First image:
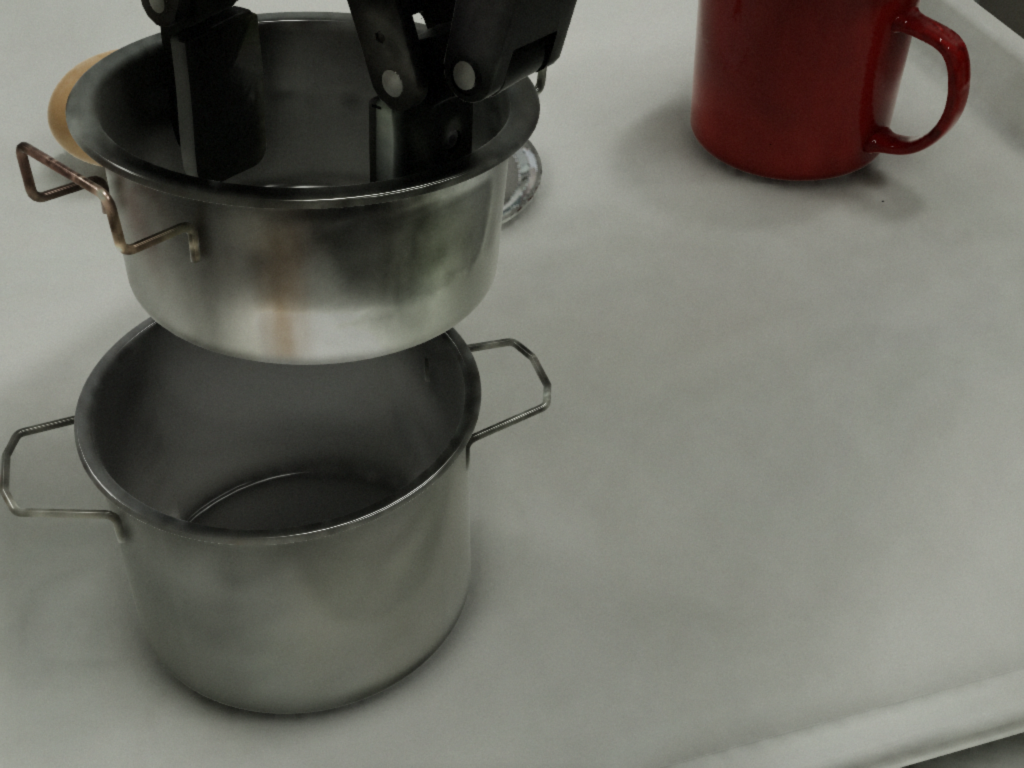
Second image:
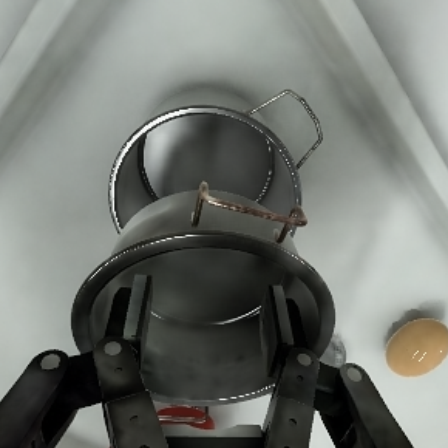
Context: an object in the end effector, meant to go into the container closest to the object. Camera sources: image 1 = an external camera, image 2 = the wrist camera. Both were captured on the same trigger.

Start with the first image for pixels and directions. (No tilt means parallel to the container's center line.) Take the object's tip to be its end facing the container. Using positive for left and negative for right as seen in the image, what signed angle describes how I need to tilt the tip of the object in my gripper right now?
-3.5°
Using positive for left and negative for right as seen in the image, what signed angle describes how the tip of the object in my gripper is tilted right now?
3.5°
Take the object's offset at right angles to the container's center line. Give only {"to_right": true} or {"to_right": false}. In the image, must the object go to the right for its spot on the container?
{"to_right": false}
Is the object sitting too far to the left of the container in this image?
No
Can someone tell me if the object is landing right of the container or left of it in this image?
It's landing right of it.
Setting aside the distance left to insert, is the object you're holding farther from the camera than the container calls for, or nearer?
Farther
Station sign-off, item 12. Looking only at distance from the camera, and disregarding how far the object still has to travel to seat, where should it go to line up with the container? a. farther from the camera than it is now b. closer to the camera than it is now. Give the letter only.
b
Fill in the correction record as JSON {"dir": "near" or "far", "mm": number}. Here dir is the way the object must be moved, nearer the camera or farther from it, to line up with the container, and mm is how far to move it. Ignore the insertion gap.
{"dir": "near", "mm": 14}
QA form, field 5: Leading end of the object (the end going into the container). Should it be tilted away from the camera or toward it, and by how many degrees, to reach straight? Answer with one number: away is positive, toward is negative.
4.7°
